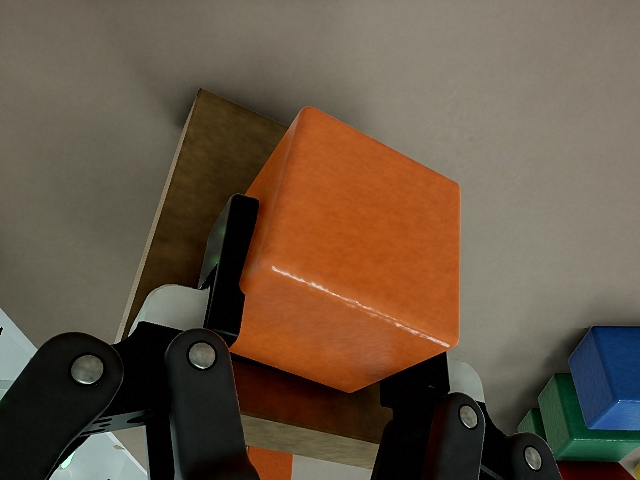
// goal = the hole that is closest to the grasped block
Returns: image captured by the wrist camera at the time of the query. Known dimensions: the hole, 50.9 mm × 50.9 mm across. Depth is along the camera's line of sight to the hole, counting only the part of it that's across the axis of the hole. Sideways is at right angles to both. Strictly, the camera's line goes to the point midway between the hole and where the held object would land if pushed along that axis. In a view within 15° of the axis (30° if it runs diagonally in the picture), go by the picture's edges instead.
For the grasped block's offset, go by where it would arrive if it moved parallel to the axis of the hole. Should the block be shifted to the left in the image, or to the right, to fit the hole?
It should be shifted to the right.
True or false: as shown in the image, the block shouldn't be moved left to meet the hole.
True
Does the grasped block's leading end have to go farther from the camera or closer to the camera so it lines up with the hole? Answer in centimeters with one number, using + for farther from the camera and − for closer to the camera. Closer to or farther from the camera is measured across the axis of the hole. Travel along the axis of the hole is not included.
0.26
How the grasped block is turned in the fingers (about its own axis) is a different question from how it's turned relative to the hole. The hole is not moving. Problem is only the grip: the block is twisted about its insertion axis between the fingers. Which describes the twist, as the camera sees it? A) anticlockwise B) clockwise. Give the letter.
B
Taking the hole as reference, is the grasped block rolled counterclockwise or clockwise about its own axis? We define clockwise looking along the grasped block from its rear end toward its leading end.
clockwise
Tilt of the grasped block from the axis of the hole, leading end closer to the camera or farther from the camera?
farther
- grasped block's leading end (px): (292, 294)
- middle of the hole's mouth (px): (292, 297)
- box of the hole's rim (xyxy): [199, 208, 362, 393]
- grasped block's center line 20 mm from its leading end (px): (323, 267)
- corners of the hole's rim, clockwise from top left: (228, 208), (361, 256), (362, 393), (199, 352)
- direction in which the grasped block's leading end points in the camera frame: [-0.46, 0.45, 0.77]
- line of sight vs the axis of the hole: 38°
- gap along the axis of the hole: 0.42 cm
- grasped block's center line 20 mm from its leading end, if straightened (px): (323, 261)
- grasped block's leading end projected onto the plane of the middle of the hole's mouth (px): (286, 300)
